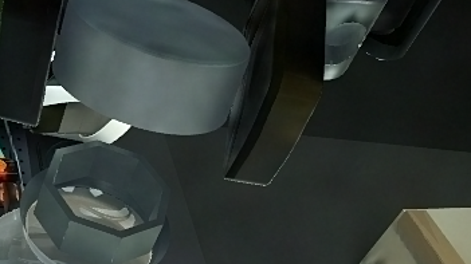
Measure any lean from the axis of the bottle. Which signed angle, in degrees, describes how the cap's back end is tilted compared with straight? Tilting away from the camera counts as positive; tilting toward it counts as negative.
+11°
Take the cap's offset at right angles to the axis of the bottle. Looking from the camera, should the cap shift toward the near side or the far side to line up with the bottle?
Near side
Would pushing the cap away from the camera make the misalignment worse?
Yes
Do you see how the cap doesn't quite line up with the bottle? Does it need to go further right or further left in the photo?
It needs to go further right.
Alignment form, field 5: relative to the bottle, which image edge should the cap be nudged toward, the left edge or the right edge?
Right edge
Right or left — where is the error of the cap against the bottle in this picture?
Left
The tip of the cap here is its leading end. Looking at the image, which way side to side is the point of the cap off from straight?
Right
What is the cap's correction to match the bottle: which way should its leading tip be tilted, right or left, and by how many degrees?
Left, 3 degrees
